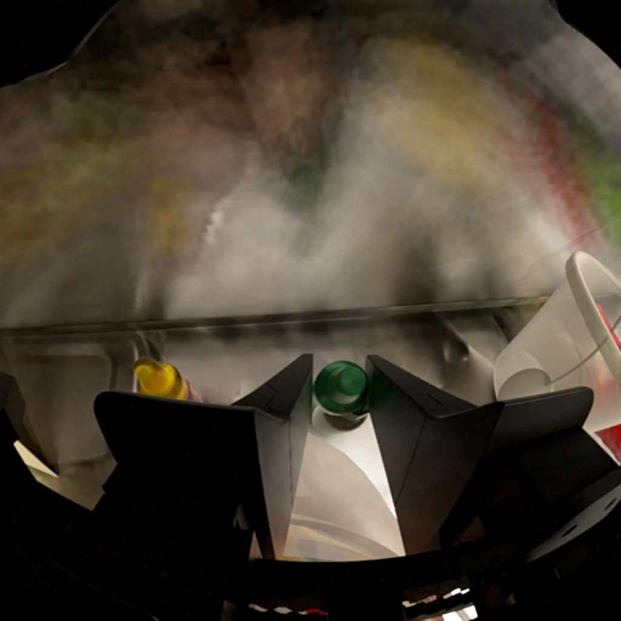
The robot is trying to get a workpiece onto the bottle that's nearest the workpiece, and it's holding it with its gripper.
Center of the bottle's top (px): (358, 398)
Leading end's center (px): (337, 390)
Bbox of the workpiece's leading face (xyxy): [312, 365, 363, 415]
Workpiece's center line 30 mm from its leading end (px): (346, 379)
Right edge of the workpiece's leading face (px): (363, 390)
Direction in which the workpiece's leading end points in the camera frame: [0.01, 0.38, 0.92]
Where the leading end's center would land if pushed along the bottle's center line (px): (333, 395)
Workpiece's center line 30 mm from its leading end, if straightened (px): (359, 361)
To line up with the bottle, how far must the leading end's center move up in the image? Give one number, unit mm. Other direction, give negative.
-1.1
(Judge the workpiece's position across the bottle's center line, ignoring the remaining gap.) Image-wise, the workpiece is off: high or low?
High
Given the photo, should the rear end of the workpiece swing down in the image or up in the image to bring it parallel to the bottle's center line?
Up
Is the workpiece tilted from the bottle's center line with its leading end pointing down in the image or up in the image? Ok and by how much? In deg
Up, 11°
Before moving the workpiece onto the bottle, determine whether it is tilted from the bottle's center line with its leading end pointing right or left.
Right
